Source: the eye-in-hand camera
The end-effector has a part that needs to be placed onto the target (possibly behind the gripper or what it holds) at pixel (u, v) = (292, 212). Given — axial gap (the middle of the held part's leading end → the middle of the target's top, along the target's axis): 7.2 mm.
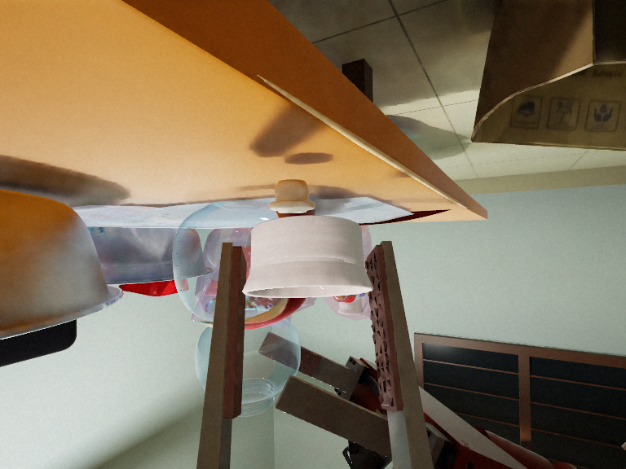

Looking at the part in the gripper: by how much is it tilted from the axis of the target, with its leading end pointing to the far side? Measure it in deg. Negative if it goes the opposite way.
13.8
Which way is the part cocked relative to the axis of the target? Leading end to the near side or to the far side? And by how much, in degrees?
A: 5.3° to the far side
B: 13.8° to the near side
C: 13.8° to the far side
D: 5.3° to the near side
C
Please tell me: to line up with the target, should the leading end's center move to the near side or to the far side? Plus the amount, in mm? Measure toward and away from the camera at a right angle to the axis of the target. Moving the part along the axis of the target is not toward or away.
Hard to tell from this view: probably between 20.0 mm to the near side and 1.0 mm to the far side. I'd look again from closer, or from another side.
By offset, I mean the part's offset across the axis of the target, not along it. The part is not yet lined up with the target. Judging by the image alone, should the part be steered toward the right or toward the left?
Toward the left
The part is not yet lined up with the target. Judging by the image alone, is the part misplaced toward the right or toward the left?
Toward the right
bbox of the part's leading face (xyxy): [251, 215, 361, 243]
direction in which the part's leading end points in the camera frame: [-0.03, -0.97, 0.25]
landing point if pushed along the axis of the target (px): (306, 212)
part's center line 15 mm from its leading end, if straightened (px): (307, 270)
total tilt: 13.8°
